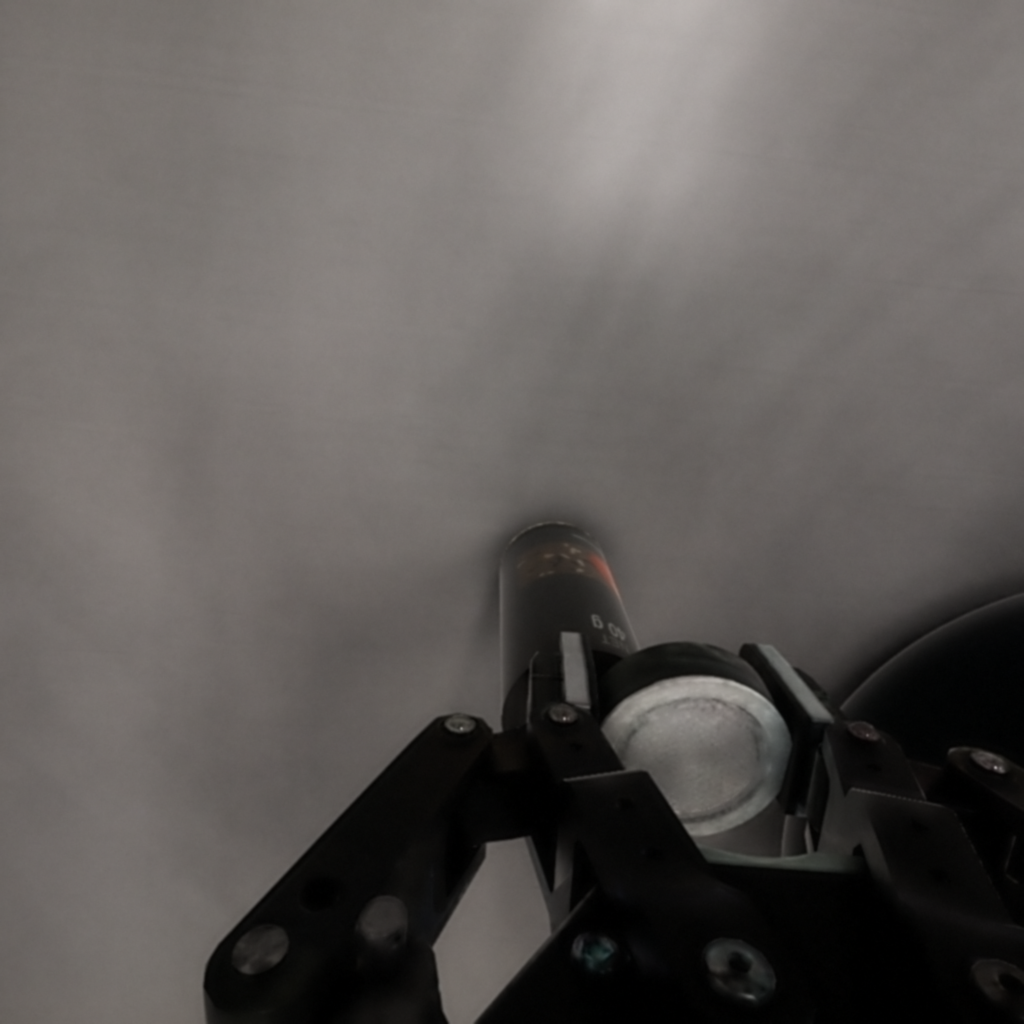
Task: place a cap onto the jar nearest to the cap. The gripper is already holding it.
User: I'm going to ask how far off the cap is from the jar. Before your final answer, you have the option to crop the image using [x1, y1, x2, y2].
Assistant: [330, 320, 890, 880]
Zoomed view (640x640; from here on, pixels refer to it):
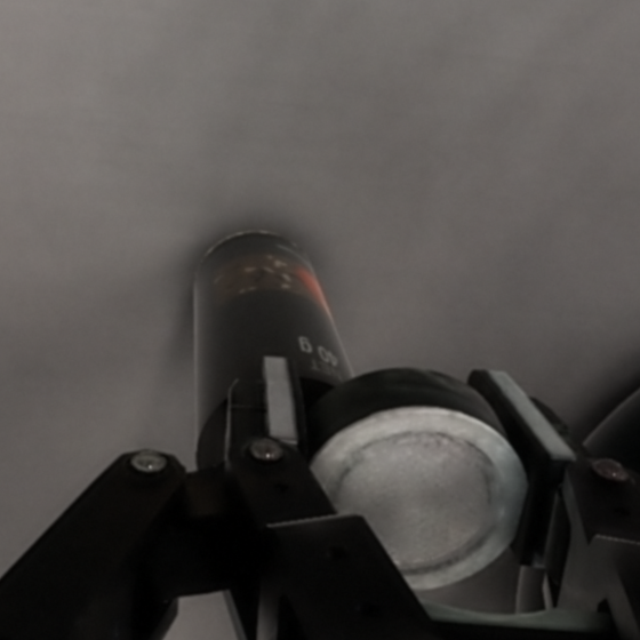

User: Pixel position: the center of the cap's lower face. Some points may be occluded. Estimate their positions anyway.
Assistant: [395, 457]

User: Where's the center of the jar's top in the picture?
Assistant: [287, 456]

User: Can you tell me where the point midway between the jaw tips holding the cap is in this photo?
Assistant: [373, 400]

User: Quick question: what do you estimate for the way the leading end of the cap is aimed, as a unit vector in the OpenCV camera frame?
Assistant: [0.02, -0.37, 0.93]

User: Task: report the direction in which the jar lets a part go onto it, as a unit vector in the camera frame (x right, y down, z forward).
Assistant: [-0.02, -0.34, 0.94]

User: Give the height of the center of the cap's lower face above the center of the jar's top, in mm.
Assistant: 18.5 mm

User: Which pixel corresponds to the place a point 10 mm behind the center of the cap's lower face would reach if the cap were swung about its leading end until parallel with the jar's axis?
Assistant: [410, 493]

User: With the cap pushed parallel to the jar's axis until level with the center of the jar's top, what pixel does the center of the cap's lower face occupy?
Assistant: [373, 403]

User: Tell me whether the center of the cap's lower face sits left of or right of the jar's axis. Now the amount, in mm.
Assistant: right, 21.3 mm

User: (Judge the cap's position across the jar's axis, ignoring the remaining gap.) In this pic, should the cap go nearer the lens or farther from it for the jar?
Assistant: Farther

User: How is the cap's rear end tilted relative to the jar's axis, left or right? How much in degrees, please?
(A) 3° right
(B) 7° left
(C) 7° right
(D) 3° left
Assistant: D

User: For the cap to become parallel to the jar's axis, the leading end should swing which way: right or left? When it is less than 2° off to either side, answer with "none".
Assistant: left
